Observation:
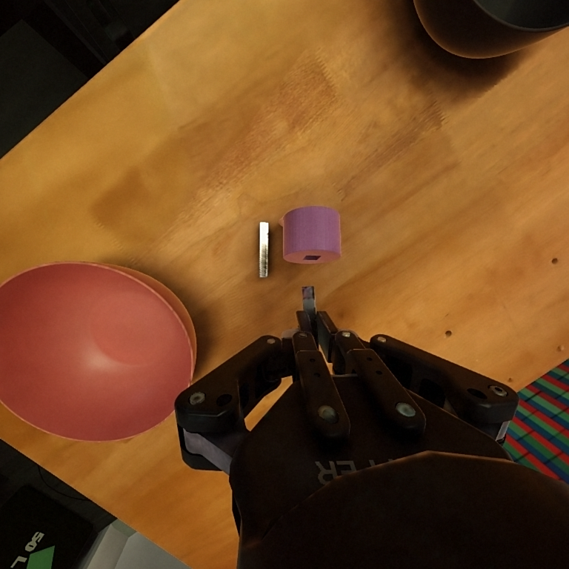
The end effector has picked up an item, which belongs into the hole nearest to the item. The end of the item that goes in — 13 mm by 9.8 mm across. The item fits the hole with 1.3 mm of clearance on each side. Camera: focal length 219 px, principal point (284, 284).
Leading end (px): (308, 288)
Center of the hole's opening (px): (311, 257)
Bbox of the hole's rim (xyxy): [302, 255, 321, 260]
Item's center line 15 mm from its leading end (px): (309, 306)
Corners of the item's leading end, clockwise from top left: (301, 286), (313, 285), (314, 289), (303, 290)
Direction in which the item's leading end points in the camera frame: [-0.02, -0.96, 0.27]
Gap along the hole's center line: 24.5 mm
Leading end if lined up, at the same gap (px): (312, 287)
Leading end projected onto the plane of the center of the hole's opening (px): (307, 258)

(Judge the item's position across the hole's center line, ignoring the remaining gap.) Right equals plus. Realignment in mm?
3.1 mm

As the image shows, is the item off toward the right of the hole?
No

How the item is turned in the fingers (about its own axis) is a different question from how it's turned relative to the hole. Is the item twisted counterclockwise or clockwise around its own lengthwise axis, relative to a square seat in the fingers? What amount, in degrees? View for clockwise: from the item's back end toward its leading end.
Hard to tell from this view: probably between 9° counterclockwise and 39° counterclockwise. A closer look or another angle would help.

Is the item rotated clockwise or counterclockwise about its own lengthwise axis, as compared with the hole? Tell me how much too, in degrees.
Hard to tell from this view: somewhere between 10° counterclockwise and 40° counterclockwise. A closer look or another angle would help.

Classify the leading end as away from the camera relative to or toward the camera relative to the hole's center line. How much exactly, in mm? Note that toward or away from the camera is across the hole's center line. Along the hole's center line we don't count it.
Can't tell exactly from this view: somewhere between 7.0 mm toward and 8.0 mm away. I'd look again from closer, or from another side.

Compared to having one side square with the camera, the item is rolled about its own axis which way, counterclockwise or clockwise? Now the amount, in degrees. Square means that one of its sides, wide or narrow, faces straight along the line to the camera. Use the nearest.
Hard to tell from this view: somewhere between 14° clockwise and 16° counterclockwise. I'd look again from closer, or from another side.

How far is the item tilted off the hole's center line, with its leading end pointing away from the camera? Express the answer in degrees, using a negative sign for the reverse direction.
9

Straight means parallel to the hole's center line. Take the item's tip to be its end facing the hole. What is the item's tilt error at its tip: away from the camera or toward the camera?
The tip is off by 9° away from the camera.
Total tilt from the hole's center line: 9°
